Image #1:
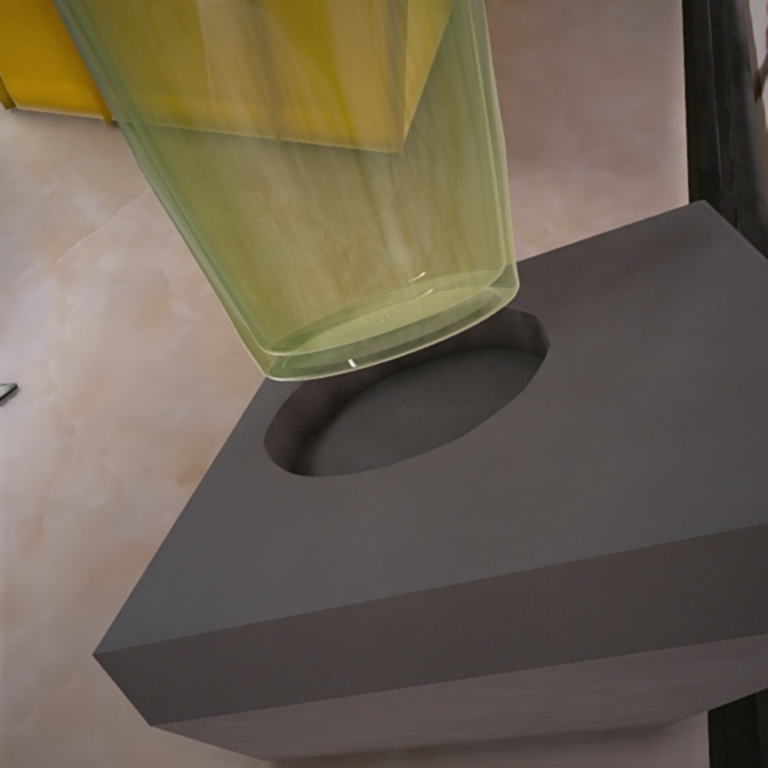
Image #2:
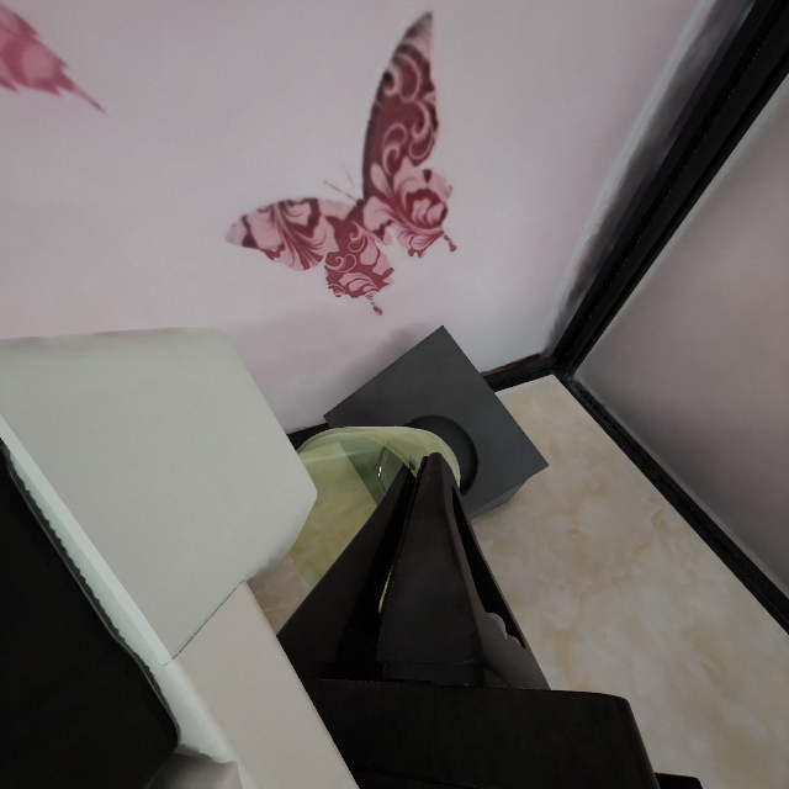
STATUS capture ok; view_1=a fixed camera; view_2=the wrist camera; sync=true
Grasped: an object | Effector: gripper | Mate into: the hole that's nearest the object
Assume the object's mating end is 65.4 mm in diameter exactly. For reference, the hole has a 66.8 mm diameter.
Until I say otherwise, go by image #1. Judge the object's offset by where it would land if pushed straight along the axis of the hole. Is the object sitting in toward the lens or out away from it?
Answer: out
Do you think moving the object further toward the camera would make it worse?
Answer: No
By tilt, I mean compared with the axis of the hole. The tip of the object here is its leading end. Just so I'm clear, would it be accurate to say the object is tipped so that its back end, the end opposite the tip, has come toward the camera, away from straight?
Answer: No
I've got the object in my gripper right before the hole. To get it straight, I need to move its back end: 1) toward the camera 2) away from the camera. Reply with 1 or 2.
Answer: 1
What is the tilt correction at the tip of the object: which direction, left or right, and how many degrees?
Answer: Right, 5°
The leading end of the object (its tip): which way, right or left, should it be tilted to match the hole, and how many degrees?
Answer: Right, 5°
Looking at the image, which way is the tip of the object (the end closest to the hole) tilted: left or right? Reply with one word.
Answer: left
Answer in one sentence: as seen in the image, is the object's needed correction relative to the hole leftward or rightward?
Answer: Its needed correction is leftward.
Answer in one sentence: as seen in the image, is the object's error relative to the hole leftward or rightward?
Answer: Its error is rightward.
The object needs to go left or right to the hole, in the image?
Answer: Left
